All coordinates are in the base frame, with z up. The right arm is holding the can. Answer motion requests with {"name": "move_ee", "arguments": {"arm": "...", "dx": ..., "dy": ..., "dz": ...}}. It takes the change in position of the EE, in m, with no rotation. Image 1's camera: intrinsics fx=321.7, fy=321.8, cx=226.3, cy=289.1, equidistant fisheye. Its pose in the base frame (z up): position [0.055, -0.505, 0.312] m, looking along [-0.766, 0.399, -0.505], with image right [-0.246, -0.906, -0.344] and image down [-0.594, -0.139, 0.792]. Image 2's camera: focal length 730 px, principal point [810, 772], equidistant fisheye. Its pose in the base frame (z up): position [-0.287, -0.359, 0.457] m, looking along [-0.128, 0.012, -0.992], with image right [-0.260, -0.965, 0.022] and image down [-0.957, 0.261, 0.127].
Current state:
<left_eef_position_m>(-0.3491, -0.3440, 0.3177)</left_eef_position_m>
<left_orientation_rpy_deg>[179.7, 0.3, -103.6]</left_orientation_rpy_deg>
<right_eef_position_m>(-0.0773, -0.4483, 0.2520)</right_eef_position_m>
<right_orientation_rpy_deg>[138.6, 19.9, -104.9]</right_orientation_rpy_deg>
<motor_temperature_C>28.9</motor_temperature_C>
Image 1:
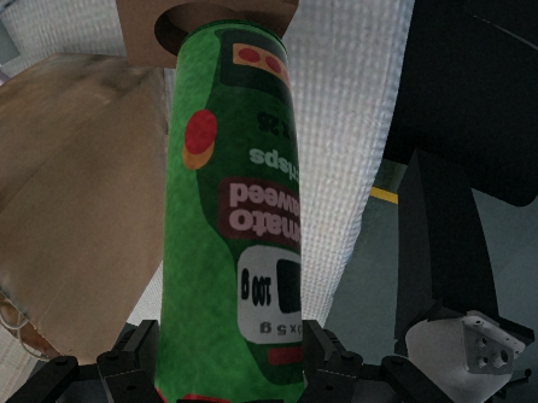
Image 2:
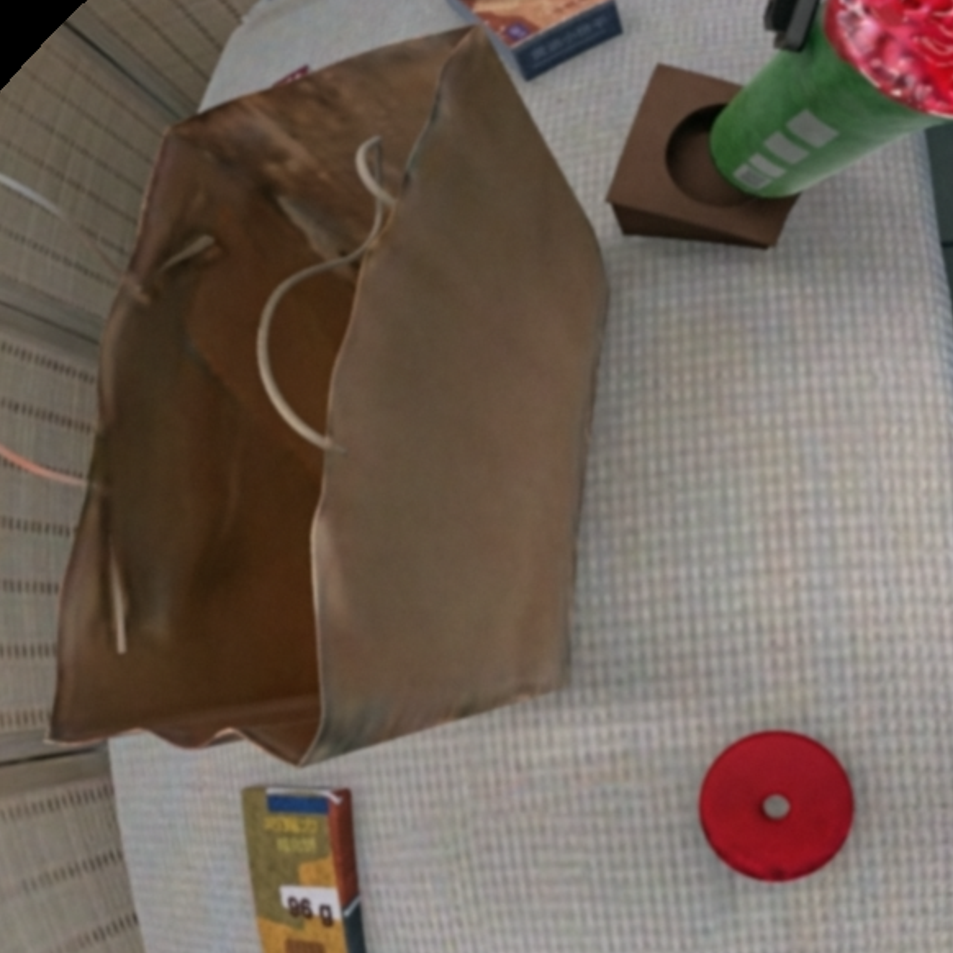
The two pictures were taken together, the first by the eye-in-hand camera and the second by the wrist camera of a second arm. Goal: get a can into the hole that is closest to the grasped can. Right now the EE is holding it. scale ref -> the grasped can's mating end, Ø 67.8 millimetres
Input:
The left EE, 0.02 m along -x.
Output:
{"name": "move_ee", "arguments": {"arm": "left", "dx": -0.0200, "dy": 0.0000, "dz": 0.0000}}
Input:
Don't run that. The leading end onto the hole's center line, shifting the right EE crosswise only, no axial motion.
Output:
{"name": "move_ee", "arguments": {"arm": "right", "dx": 0.0019, "dy": 0.0223, "dz": 0.0014}}
